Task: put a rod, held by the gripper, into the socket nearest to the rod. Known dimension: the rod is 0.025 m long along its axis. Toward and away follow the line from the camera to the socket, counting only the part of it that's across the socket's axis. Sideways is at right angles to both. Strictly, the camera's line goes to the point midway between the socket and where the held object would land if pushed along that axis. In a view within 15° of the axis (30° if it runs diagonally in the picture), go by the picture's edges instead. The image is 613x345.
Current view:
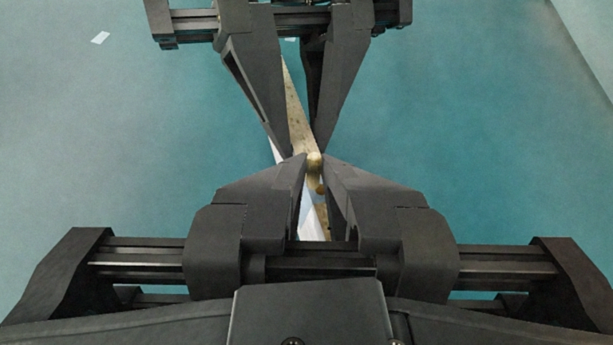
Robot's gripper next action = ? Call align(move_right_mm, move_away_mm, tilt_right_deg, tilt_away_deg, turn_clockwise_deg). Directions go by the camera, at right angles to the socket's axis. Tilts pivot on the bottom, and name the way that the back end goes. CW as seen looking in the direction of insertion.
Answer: align(5.6, 3.8, 10, -5, 0)
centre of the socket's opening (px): (321, 189)
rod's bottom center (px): (312, 185)
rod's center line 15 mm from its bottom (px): (313, 168)
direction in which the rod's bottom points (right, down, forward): [-0.03, 0.65, 0.76]
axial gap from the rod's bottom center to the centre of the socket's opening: 6.8 mm
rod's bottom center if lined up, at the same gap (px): (323, 183)
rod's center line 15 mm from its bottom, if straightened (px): (317, 171)
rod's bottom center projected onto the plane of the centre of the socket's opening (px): (310, 190)
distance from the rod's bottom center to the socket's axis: 6.7 mm
